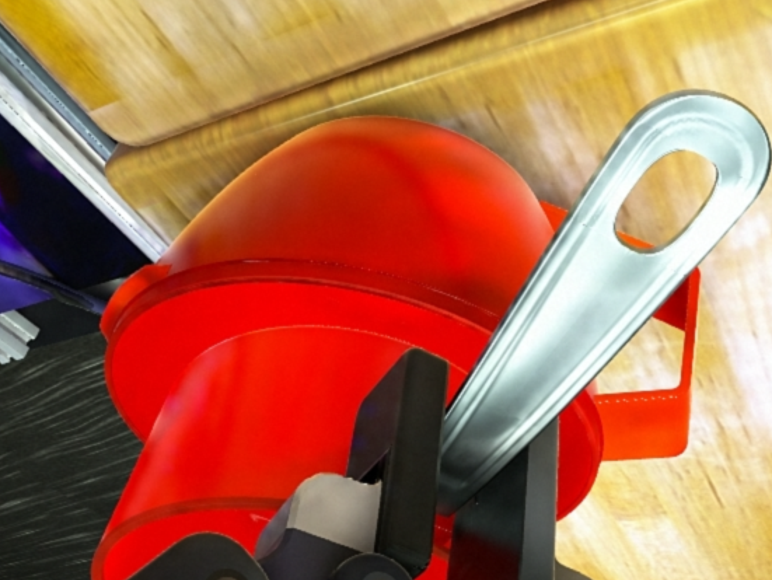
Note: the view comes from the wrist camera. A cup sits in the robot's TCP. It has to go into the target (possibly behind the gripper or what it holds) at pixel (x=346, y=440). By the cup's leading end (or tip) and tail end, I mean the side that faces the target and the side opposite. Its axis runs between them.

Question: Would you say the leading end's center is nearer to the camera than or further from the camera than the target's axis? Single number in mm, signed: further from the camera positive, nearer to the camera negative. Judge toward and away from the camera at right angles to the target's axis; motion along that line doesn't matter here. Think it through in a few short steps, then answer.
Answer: Leading end at (345, 446), target at (346, 440)
Gap along the axis ≈ 16.6 mm
Pushed straight in, it lands at (360, 388)
Its miss has a component of 52.9 px nearer to the camera
Scale that way ≈ 1.9 px/mm
Offset = 52.9 / 1.9 = 27.8 mm
=> -27.8

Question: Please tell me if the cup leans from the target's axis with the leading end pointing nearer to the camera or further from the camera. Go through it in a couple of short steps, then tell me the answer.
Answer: Leading end at (345, 446)
10 mm back along its center line: (337, 481)
If it were straight, that would be at (335, 484)
The difference has a component of 2.4 px nearer to the camera
At about 1.9 px/mm, that's 2.4 / 1.9 = 1.3 mm
Its tail end leans asin(1.3 / 10) = 7° that way, so its leading end points further from the camera
=> Further

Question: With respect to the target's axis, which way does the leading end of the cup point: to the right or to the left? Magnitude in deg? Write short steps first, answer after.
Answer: Leading end at (345, 446)
10 mm back along its center line: (337, 481)
If it were straight, that would be at (335, 484)
The difference has a component of 1.2 px to the right
At about 4.31 px/mm, that's 1.2 / 4.31 = 0.3 mm
Its tail end leans asin(0.3 / 10) = 2° that way, so its leading end points to the left
=> Left, 2°
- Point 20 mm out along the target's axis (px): (329, 506)
